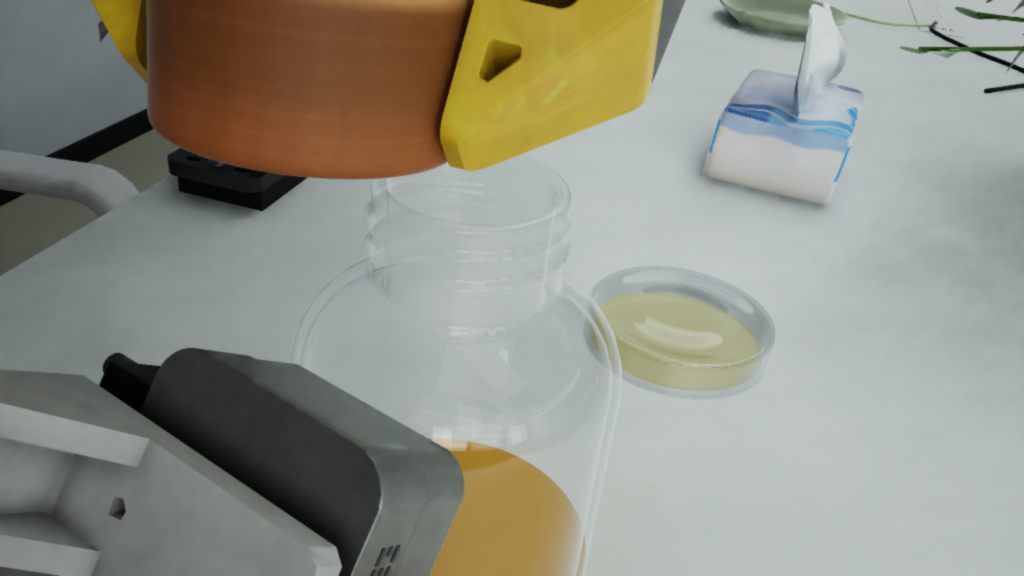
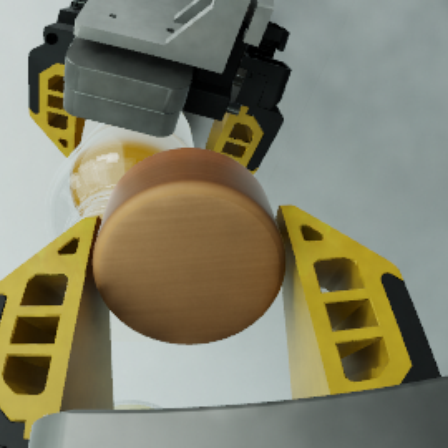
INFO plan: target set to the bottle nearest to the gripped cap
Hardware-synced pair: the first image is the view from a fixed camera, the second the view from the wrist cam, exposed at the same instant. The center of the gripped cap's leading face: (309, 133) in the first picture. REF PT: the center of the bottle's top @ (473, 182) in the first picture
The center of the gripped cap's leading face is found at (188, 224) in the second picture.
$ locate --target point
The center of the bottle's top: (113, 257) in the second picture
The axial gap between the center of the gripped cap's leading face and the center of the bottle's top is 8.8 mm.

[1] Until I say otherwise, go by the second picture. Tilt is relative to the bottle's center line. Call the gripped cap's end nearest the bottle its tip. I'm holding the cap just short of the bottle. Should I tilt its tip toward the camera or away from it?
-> Away from the camera.

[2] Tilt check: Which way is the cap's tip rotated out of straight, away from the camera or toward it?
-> The tip is rotated 8° toward the camera.

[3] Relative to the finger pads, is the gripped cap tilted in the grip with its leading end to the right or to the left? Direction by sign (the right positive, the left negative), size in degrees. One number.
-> -1

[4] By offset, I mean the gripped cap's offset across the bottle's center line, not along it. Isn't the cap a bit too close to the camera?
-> Yes

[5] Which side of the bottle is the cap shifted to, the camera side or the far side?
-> The camera side, 17.6 mm.
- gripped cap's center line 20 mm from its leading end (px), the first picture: (317, 8)
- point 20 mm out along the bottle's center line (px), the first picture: (482, 71)
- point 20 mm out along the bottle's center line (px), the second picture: (105, 286)
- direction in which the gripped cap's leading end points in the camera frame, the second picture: [-0.02, -0.44, 0.90]
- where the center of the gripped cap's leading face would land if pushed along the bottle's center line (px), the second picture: (187, 215)
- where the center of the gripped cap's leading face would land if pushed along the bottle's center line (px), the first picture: (310, 181)

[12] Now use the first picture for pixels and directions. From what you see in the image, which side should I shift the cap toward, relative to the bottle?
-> The right

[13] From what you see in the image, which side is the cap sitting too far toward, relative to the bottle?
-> The left
